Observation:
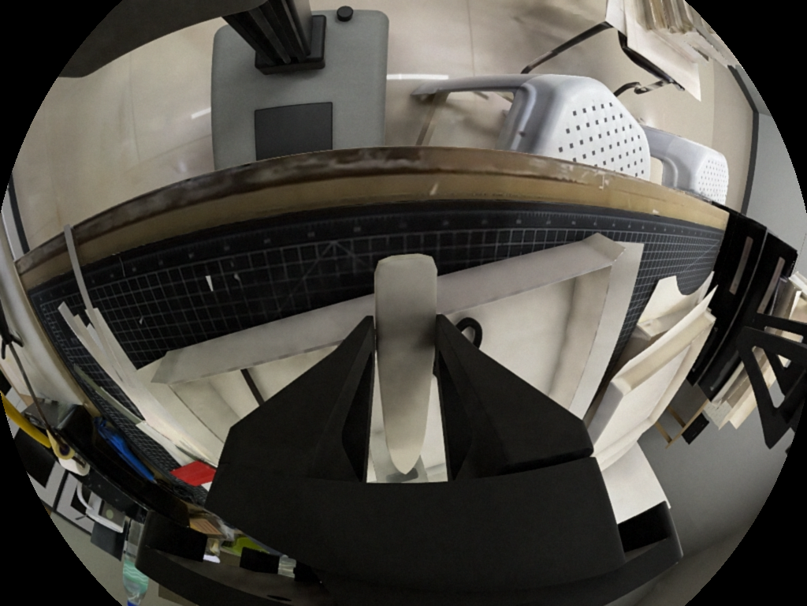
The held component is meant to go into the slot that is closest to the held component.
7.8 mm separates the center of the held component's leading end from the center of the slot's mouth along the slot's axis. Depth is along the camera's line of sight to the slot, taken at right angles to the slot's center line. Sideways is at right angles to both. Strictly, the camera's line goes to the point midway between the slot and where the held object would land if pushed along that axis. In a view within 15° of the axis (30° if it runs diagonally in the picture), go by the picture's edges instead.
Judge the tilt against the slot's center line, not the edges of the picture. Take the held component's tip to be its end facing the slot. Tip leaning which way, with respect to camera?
Away from the camera.

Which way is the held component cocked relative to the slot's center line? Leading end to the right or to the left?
left

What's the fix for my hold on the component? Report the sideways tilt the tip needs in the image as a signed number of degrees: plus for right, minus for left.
8.9°

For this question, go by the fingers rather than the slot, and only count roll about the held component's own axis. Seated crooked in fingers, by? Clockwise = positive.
-10.4°

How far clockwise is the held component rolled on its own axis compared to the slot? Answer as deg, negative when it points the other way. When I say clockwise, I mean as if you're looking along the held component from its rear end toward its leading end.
2.8

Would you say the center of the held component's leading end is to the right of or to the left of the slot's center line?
right

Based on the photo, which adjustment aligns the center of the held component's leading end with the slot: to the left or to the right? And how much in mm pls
left, 4 mm
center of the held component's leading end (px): (405, 472)
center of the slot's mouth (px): (401, 476)
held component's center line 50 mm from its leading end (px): (405, 446)
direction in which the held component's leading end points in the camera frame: [0.00, 0.82, 0.57]
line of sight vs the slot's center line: 23.3°
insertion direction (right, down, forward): [0.17, 0.82, 0.55]
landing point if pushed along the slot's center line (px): (406, 475)
